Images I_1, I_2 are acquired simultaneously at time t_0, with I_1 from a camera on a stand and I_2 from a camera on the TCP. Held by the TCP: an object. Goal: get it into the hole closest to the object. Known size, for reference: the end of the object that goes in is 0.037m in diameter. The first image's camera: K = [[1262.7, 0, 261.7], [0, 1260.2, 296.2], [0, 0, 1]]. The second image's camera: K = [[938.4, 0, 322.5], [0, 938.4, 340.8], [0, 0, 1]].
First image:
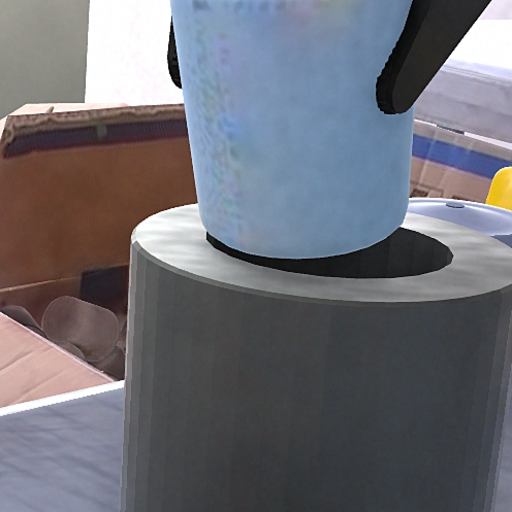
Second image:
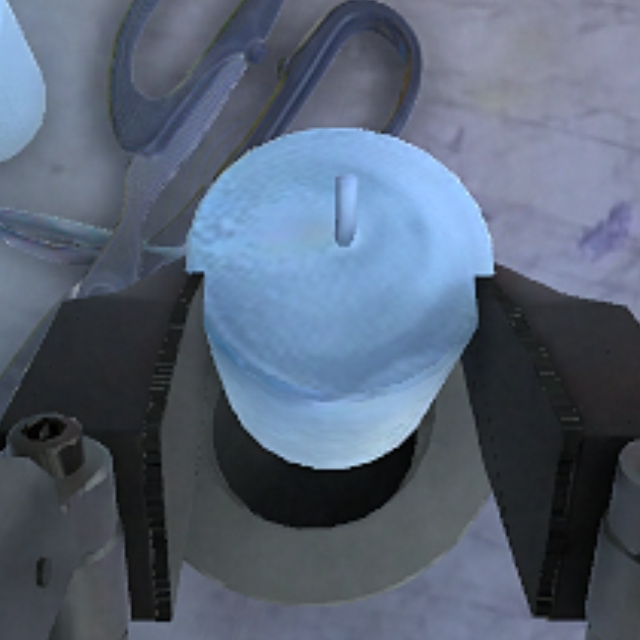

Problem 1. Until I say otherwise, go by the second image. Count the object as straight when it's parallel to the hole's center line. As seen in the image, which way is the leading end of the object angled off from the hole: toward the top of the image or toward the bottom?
bottom

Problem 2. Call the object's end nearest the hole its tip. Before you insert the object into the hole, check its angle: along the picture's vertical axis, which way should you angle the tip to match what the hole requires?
Up

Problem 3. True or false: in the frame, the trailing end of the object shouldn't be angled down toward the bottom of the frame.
False

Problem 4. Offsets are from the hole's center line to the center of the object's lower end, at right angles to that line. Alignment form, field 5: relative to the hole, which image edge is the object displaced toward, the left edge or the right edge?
Right edge

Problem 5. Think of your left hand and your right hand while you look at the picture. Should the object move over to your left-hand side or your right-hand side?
It should move over to the left-hand side.

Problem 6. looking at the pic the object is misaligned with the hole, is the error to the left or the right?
to the right

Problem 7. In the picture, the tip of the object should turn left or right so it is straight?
right

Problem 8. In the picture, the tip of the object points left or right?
left

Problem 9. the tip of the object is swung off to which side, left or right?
left

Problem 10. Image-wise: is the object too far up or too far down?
Too far up

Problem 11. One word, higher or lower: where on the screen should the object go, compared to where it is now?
lower

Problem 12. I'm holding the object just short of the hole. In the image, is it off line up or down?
up
